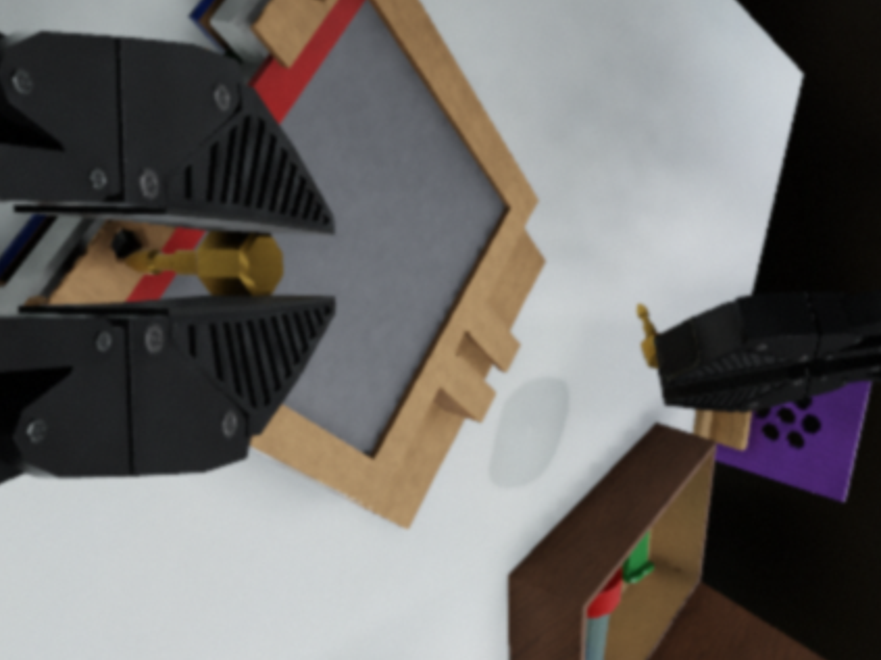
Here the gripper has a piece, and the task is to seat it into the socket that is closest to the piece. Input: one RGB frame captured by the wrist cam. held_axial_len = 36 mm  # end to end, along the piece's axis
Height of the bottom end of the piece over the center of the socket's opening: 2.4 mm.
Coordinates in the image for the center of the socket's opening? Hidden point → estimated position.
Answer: (129, 245)

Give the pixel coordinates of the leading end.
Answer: (127, 261)

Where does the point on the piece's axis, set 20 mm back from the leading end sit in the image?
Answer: (202, 262)

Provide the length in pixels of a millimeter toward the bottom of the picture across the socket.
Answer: 4.2

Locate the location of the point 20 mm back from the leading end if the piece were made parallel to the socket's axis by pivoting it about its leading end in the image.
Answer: (185, 280)

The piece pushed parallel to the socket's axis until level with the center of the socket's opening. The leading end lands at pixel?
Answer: (121, 259)

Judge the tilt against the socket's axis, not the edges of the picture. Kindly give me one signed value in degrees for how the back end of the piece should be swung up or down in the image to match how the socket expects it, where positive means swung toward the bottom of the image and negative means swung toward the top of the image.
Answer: +14°

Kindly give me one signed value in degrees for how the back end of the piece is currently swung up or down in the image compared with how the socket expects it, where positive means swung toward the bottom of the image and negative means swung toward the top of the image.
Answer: -14°

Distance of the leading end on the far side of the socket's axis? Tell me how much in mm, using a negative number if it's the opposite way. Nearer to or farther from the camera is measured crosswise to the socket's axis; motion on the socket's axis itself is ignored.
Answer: -0.7

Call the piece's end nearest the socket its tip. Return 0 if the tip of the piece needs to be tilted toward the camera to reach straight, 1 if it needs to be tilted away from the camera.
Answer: 1

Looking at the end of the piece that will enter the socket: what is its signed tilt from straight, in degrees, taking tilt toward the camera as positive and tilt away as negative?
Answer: 10°
